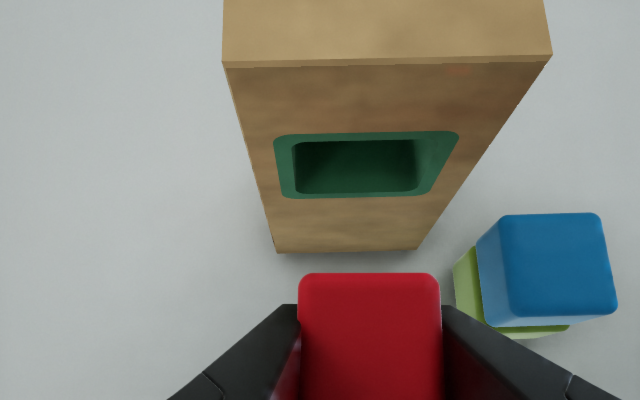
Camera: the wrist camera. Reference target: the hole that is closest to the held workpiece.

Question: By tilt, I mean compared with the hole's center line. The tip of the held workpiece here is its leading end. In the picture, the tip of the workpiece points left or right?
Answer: right
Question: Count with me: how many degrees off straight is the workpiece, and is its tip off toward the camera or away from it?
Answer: 3 degrees, toward the camera.
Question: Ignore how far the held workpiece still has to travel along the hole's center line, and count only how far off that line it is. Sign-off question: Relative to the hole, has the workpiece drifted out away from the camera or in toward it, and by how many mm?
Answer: In toward the camera, 3 mm
